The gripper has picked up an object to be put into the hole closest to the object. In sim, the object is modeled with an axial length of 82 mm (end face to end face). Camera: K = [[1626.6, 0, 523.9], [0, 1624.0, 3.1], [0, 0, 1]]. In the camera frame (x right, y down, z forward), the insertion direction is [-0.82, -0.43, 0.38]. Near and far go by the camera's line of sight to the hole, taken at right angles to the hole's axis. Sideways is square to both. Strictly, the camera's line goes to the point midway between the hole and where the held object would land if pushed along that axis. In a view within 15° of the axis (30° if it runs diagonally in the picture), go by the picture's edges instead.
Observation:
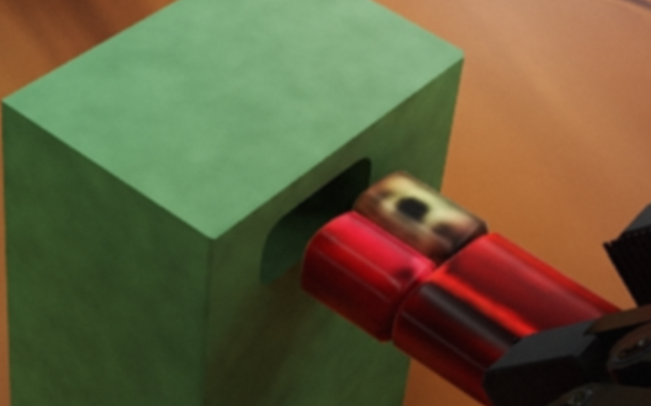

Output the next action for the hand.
Move the object 1.6 mm toward the bottom of the picture and 3.5 mm toward the viewer. Then slide it straight in.
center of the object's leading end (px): (346, 222)
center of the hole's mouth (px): (317, 218)
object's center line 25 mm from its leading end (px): (498, 319)
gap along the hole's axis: 2.2 mm
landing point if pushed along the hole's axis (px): (333, 214)
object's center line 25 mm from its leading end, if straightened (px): (499, 318)
